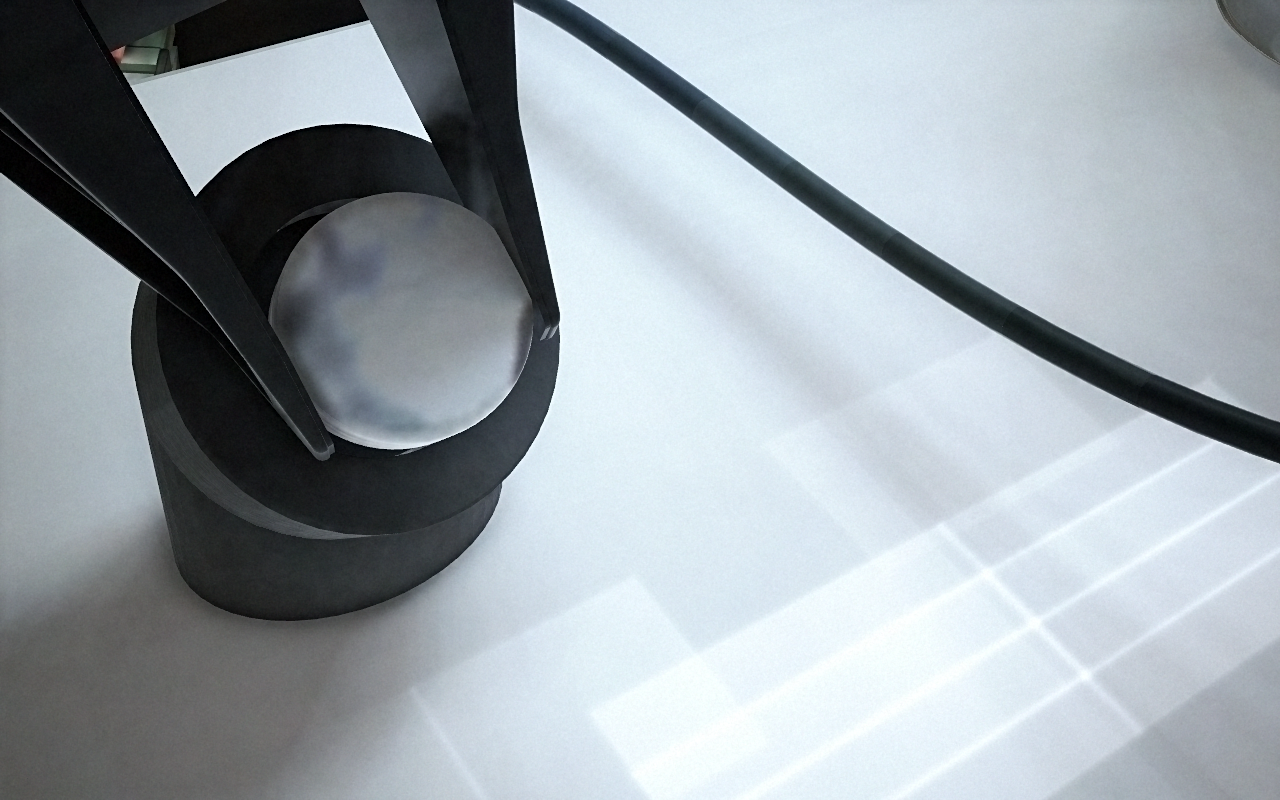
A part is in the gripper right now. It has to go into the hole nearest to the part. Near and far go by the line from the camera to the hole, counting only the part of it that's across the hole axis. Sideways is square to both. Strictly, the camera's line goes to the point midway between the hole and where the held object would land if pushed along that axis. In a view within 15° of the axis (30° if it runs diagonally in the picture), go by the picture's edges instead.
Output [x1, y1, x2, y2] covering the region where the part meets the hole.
[10, 70, 570, 630]
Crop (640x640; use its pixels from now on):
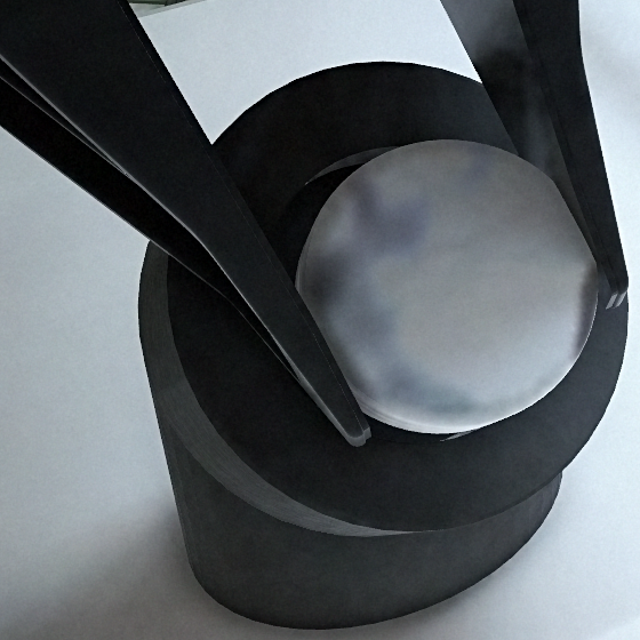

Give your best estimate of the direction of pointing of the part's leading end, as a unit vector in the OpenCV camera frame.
[-0.29, 0.07, 0.95]

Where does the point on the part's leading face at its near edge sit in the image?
(311, 361)

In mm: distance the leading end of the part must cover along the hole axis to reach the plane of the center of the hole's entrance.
9 mm

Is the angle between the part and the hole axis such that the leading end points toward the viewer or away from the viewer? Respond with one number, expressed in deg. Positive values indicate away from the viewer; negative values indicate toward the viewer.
11

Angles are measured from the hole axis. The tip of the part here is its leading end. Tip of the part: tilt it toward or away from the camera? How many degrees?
Toward, 11°

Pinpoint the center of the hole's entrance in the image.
(414, 292)

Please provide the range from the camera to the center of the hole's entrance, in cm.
25.9 cm

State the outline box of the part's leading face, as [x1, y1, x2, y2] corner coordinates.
[295, 162, 574, 432]

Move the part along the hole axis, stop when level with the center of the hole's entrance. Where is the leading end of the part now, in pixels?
(419, 305)

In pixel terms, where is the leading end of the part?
(438, 296)

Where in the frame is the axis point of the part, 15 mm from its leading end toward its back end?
(452, 283)
